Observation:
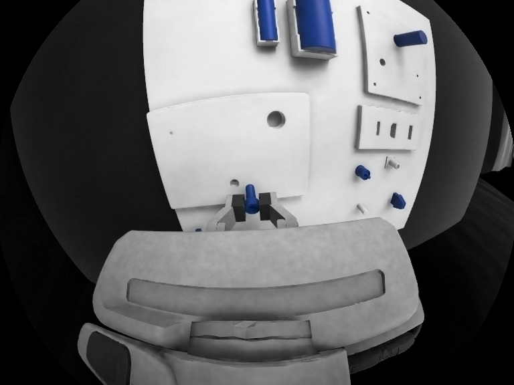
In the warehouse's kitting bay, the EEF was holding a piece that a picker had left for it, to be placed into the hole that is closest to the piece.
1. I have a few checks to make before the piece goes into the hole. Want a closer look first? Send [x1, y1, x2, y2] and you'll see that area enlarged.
[200, 130, 300, 230]
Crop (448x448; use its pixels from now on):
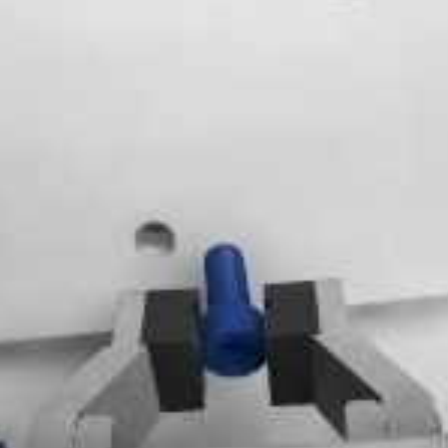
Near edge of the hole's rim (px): (153,222)
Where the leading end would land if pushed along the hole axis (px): (220,235)
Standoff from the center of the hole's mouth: 11 mm
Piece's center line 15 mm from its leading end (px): (229,307)
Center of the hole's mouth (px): (154,241)
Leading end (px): (223,258)
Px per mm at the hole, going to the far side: 4.1
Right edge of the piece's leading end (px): (244,257)
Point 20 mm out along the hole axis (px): (152,285)

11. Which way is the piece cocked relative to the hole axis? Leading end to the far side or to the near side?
Near side

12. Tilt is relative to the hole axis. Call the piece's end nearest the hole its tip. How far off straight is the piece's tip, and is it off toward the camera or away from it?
12°, toward the camera
